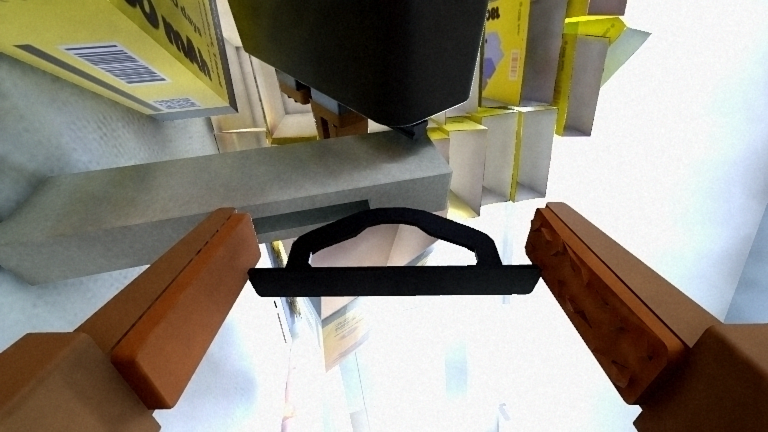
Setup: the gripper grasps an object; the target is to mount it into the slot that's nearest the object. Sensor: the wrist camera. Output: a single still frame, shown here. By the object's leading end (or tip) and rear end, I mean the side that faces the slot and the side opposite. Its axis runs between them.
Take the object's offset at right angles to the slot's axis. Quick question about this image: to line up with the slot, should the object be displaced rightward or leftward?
It should be displaced leftward.
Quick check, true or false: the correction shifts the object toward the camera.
False
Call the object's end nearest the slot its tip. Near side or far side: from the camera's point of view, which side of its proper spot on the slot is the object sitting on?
Near side
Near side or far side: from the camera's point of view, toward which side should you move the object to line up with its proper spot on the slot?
Far side
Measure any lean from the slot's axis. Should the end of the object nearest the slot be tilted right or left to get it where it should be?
left
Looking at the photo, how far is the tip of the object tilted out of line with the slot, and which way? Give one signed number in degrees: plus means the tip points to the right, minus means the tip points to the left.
14°
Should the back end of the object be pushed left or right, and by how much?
Right, 14°
